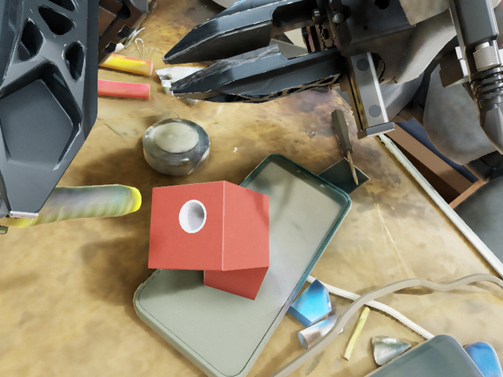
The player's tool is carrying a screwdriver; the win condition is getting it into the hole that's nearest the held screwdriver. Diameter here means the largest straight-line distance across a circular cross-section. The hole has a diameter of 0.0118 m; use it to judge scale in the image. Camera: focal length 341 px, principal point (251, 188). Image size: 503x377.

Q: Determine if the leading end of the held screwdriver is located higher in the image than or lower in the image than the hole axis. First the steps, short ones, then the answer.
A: Leading end at (133, 199), hole at (192, 216)
Gap along the axis ≈ 31.5 mm
Pushed straight in, it lands at (190, 209)
Its miss has a component of 6.3 px up in the image
Scale that way ≈ 2.41 px/mm
Offset = 6.3 / 2.41 = 2.6 mm
Answer: Higher
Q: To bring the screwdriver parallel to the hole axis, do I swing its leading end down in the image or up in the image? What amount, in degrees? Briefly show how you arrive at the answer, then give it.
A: Leading end at (133, 199)
20 mm back along its center line: (75, 202)
If it were straight, that would be at (81, 189)
The difference has a component of 13.6 px down in the image
At about 3.52 px/mm, that's 13.6 / 3.52 = 3.9 mm
Its tail end leans asin(3.9 / 20) = 11° that way, so its leading end points up in the image
Answer: Down, 11°
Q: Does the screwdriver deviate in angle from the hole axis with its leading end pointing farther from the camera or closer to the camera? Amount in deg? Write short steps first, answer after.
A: If it were straight, the screwdriver would be seen about 46° from end-on
It's seen about 53° from end-on
Its tail end leans 53 - 46 = 7° farther from the camera, so its leading end points closer to the camera
Answer: Closer, 7°
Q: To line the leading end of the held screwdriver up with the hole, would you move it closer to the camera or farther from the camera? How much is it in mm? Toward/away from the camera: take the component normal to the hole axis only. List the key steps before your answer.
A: Leading end at (133, 199), hole at (192, 216)
Gap along the axis ≈ 31.5 mm
Pushed straight in, it lands at (190, 209)
Its miss has a component of 3.6 px farther from the camera
Scale that way ≈ 1.95 px/mm
Offset = 3.6 / 1.95 = 1.8 mm
Answer: Closer, 1.8 mm
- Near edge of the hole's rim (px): (204, 218)
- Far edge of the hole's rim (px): (181, 214)
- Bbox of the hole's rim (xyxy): [180, 202, 204, 230]
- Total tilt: 13°
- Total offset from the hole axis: 3.2 mm
